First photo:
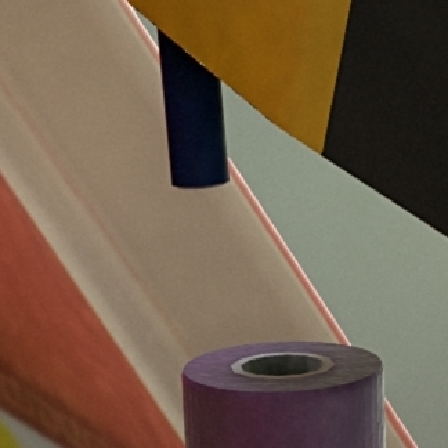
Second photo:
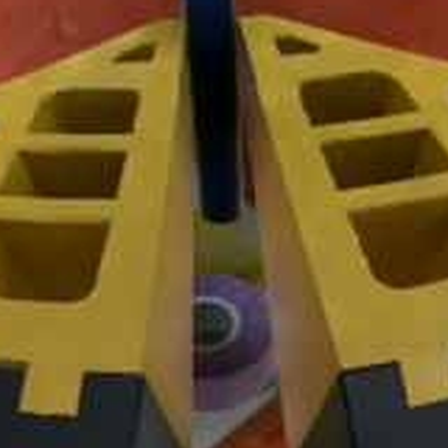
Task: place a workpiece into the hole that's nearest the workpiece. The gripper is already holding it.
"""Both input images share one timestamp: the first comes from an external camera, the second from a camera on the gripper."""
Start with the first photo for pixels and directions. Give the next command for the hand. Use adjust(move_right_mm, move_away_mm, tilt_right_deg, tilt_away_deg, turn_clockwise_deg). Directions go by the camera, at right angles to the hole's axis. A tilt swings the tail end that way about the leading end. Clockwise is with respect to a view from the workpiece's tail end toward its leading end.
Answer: adjust(8.8, -5.9, 3, -2, 0)
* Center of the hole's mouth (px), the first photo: [282, 365]
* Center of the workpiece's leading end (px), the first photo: [200, 186]
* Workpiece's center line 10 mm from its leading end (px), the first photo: [193, 102]
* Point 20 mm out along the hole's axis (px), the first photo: [276, 199]
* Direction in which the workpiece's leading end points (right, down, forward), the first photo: [0.07, 0.98, 0.20]
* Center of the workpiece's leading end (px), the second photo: [221, 211]
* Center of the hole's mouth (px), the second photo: [204, 323]
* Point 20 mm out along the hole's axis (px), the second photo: [194, 260]
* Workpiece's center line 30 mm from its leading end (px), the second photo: [212, 67]
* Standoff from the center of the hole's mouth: 20.9 mm
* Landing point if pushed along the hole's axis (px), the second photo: [228, 280]
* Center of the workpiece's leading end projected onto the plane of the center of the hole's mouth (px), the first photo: [208, 356]
